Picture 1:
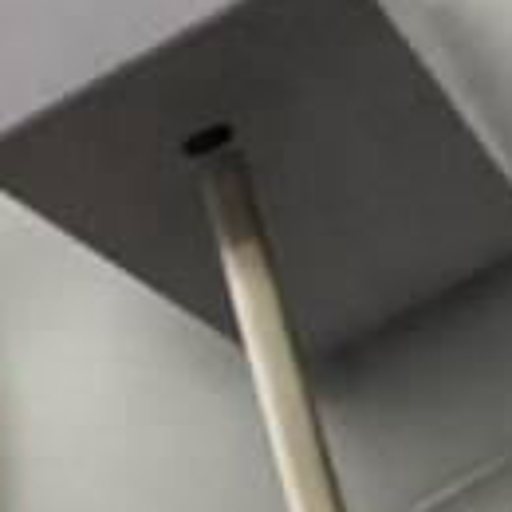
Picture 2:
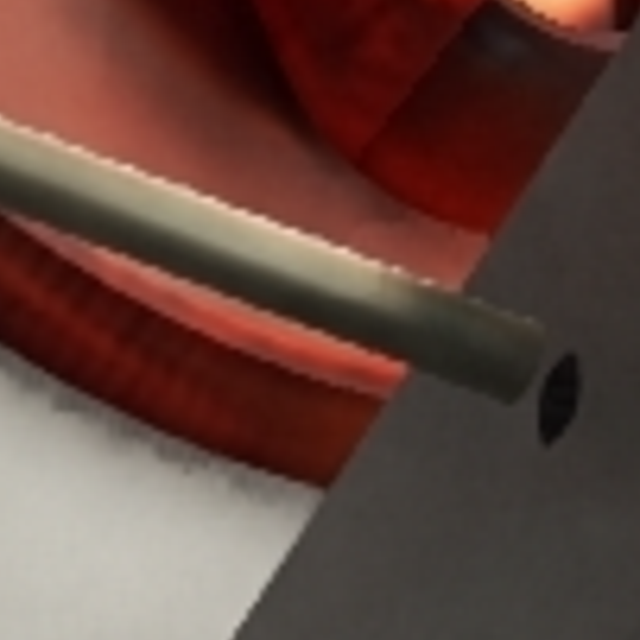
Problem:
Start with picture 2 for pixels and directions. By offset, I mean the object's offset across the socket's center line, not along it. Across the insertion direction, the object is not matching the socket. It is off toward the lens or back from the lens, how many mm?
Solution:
Toward the lens, 2 mm.

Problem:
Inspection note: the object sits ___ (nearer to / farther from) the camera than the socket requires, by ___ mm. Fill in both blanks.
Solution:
Nearer to, 2 mm

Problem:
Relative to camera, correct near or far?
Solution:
Far

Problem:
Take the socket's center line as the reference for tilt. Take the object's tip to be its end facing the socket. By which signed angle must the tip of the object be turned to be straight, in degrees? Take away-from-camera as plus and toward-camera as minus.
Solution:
+4°

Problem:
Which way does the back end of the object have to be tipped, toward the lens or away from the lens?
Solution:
Toward the lens

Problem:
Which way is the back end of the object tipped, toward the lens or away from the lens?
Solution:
Away from the lens

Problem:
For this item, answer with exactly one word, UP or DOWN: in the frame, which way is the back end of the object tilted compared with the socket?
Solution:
UP

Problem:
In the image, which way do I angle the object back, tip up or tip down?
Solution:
Tip up

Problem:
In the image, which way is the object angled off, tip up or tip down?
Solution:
Tip down

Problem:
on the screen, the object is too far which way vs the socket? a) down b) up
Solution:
b

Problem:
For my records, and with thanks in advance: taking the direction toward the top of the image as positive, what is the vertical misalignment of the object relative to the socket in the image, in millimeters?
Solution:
+1 mm

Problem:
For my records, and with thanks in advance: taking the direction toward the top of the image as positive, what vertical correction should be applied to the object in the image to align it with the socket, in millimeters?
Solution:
-1 mm
